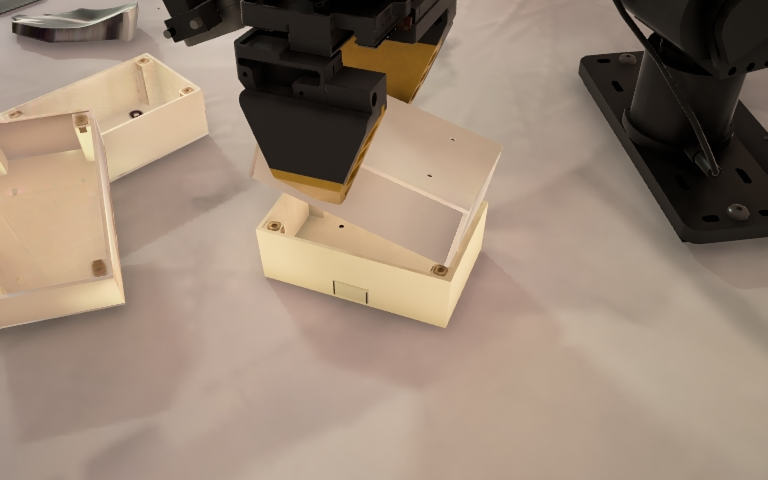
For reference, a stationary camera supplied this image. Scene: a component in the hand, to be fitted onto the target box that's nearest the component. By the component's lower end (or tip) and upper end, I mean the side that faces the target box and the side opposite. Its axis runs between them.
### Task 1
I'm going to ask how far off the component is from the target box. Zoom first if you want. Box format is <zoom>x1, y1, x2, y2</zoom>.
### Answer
<zoom>160, 10, 630, 480</zoom>
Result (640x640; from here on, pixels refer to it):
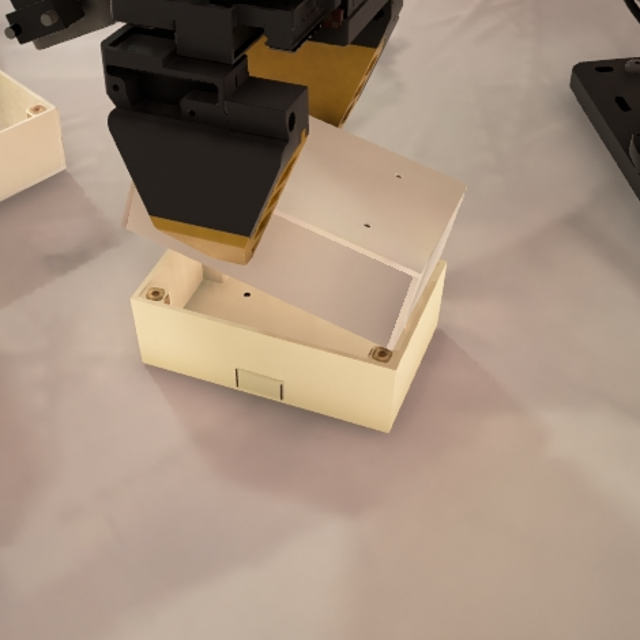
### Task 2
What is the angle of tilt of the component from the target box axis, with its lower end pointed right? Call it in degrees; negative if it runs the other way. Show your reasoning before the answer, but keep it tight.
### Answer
Lower end at (287, 241)
30 mm back along its center line: (307, 179)
If it were straight, that would be at (286, 178)
The difference has a component of 20.6 px right
At about 2.71 px/mm, that's 20.6 / 2.71 = 7.6 mm
Its upper end leans asin(7.6 / 30) = 15° that way, so its lower end points left
=> -15
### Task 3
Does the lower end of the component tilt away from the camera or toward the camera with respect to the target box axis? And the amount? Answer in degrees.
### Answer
toward, 1°
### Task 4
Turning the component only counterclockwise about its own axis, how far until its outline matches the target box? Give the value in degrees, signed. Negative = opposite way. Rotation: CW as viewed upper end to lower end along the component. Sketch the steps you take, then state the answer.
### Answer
Across its lower end, its midline runs from (161, 184) to (417, 300)
Matched to the target box, that would run from (161, 184) to (417, 300)
So it's rolled about 0°
=> 0
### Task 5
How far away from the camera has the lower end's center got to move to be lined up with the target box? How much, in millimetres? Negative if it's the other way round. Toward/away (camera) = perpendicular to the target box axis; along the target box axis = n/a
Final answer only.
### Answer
3.1
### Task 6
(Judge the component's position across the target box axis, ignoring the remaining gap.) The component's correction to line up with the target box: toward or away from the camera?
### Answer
Away
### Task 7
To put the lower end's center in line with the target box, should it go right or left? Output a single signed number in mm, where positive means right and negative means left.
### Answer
1.2
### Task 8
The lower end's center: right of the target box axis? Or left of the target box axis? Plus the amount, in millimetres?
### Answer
left, 1.2 mm
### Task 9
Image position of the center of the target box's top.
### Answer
(291, 279)
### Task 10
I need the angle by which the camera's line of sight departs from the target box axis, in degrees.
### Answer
49°
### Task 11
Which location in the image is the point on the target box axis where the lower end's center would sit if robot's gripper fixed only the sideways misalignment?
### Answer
(290, 236)
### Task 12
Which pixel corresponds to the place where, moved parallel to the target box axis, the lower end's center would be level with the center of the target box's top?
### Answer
(288, 284)
